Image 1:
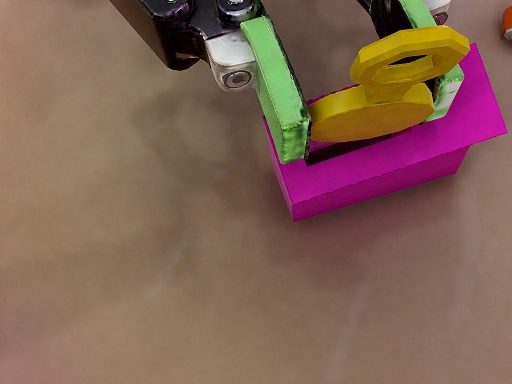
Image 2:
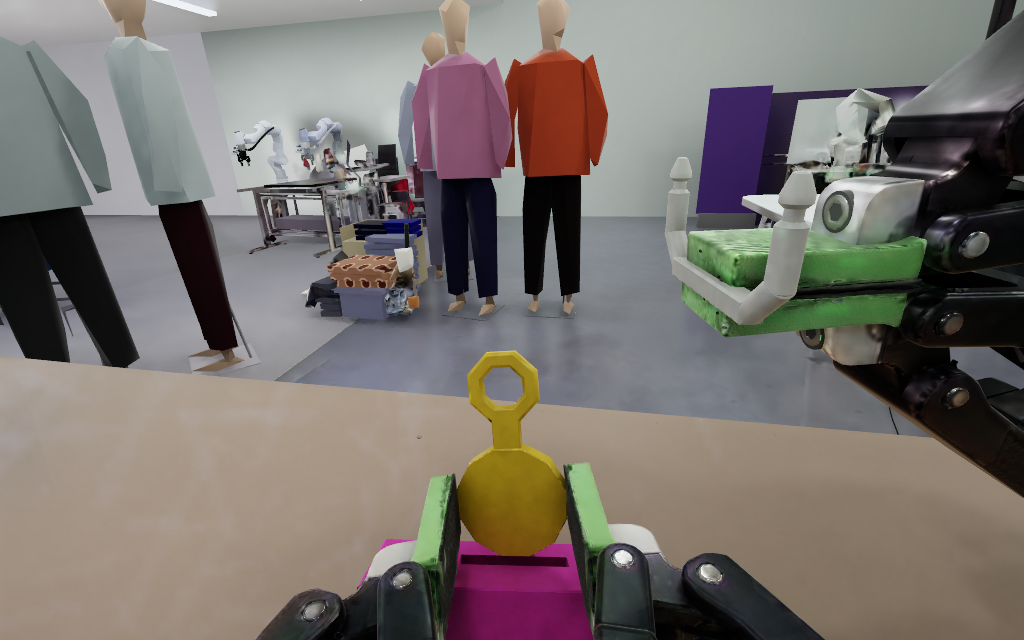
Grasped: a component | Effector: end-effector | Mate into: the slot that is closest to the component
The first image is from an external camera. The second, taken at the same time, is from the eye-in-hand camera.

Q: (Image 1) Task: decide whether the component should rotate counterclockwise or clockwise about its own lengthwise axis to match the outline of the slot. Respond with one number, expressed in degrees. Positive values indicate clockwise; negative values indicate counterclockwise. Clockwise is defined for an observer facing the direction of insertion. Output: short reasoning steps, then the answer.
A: Across its leading end, its midline runs from (351, 122) to (354, 140)
Matched to the slot, that would run from (350, 123) to (356, 140)
So it's rolled about 11° clockwise
Answer: -11

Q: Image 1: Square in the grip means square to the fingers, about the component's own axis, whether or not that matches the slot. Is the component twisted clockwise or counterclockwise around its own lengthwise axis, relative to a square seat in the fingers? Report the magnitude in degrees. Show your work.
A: Across its leading end, its midline runs from (351, 122) to (354, 140)
Square in the fingers, that would run from (350, 123) to (356, 140)
So it's rolled about 10° clockwise
Answer: Clockwise, 10 deg

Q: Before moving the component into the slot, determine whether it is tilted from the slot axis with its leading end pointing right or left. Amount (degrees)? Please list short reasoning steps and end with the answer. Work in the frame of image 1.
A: Leading end at (353, 131)
50 mm back along its center line: (399, 71)
If it were straight, that would be at (381, 99)
The difference has a component of 18.1 px right
At about 4.49 px/mm, that's 18.1 / 4.49 = 4.0 mm
Its back end leans asin(4.0 / 50) = 5° that way, so its leading end points left
Answer: Left, 5 deg

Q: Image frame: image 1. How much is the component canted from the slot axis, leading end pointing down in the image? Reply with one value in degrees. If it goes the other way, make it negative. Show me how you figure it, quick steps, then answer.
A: Leading end at (353, 131)
50 mm back along its center line: (399, 71)
If it were straight, that would be at (381, 99)
The difference has a component of 28.9 px up in the image
At about 4.39 px/mm, that's 28.9 / 4.39 = 6.6 mm
Its back end leans asin(6.6 / 50) = 8° that way, so its leading end points down in the image
Answer: 8

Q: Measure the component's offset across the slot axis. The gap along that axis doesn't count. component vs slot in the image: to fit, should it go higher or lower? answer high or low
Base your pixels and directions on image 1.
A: low
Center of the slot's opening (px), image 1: (356, 139)
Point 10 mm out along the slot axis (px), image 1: (360, 135)
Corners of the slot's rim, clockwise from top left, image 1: (300, 147), (405, 111), (412, 130), (306, 166)
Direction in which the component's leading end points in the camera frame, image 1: [-0.02, 0.16, 0.99]
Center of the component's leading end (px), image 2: (516, 551)
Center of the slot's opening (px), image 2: (514, 560)
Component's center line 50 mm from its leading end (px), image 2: (504, 404)
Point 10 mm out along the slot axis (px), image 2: (515, 530)
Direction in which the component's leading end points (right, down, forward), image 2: [0.08, 0.99, 0.06]
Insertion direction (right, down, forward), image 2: [-0.04, 1.00, -0.04]
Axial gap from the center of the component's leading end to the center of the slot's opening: 4.1 mm
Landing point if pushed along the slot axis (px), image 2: (516, 564)
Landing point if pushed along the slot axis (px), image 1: (351, 133)

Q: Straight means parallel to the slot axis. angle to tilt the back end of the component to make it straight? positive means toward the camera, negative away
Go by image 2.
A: -6°
